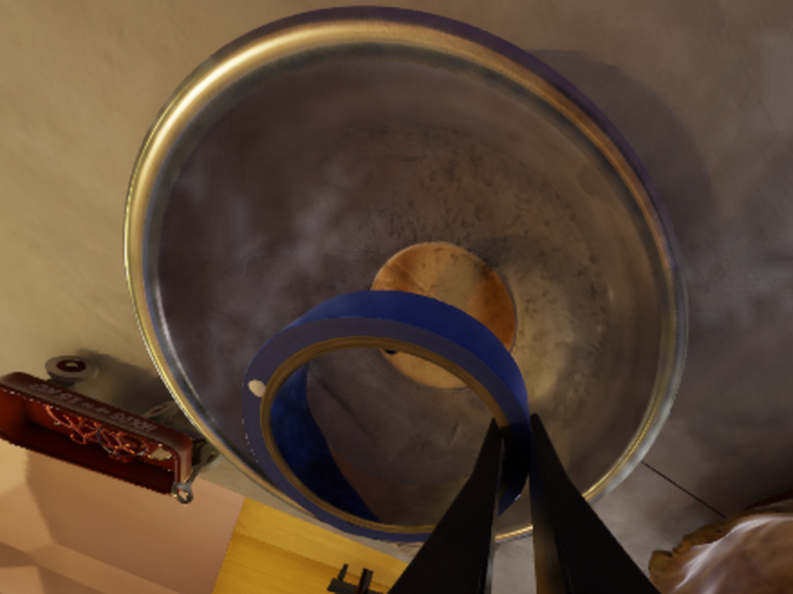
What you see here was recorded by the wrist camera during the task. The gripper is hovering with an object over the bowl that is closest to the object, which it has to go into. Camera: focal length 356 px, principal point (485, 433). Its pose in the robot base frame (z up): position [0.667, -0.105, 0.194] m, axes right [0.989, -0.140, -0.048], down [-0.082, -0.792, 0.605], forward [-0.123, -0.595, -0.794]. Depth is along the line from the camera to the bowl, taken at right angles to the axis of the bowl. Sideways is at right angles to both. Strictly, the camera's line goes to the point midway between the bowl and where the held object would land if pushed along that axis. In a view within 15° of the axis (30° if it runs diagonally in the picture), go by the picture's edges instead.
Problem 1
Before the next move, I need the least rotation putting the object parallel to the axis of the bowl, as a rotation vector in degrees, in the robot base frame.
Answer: [0, 0, 0]

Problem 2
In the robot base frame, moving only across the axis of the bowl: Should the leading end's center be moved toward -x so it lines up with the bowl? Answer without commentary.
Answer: No

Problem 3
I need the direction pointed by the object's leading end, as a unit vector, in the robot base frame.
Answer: [0.00, -0.01, -1.00]

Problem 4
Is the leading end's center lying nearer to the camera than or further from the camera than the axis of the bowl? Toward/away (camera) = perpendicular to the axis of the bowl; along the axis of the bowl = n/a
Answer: Further

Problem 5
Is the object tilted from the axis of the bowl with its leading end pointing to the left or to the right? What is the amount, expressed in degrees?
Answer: 0°

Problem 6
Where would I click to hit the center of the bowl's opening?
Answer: (416, 395)

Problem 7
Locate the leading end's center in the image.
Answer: (405, 416)

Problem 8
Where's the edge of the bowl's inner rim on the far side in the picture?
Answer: (362, 529)

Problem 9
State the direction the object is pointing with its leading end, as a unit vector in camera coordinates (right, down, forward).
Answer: [0.05, -0.60, 0.80]

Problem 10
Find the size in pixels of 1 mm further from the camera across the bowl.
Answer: 2.1

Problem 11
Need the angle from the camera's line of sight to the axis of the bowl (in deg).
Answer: 34

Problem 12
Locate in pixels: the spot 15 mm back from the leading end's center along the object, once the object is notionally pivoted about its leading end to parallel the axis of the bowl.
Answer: (395, 440)

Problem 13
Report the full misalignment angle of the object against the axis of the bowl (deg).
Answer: 1
